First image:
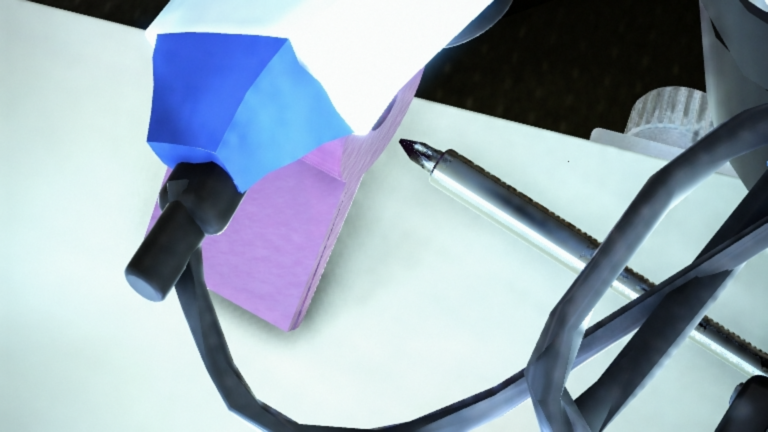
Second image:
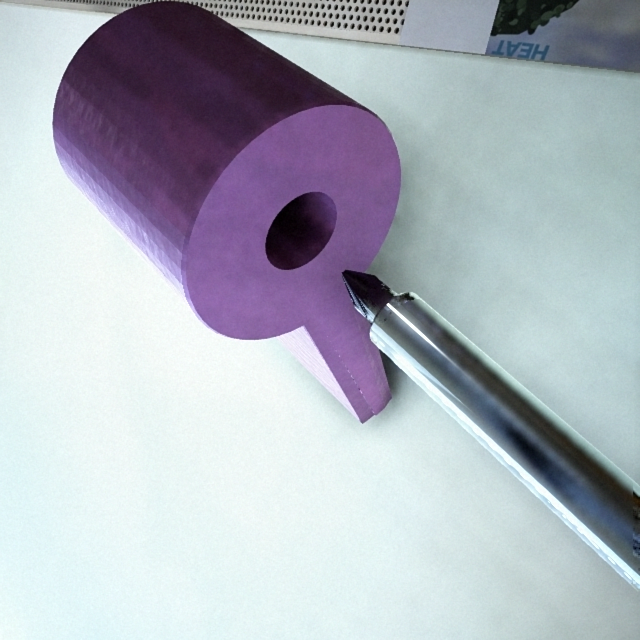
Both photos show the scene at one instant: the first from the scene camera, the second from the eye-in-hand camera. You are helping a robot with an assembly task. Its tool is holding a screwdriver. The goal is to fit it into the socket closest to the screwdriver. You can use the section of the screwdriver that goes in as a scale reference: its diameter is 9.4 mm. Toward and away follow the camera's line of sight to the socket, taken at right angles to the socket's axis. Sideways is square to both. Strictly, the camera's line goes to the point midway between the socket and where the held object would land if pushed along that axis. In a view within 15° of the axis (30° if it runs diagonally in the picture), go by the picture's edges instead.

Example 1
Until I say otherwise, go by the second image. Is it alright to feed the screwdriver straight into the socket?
No. Swing the screwdriver's rear end 4.5 degrees toward the camera, pivoting on its leading end. Move the screwdriver 6.7 mm toward the camera. Then slide it straight in.
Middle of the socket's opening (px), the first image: x=385, y=104
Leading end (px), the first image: x=399, y=140
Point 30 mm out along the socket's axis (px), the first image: x=499, y=162
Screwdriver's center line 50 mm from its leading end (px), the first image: x=581, y=254
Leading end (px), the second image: x=343, y=272
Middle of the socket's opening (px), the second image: x=302, y=231
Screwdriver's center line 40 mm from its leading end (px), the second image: x=543, y=452
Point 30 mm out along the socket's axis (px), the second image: x=440, y=346
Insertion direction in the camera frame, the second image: [-0.61, -0.56, 0.57]
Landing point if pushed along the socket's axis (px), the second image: x=320, y=253
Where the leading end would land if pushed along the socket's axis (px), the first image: x=377, y=128
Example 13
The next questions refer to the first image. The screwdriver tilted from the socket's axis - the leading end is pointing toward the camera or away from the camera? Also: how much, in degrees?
Toward, 1.2 degrees
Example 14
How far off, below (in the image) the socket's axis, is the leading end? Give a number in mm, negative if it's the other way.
5.8
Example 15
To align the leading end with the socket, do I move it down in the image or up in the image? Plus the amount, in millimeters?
Up, 5.8 mm
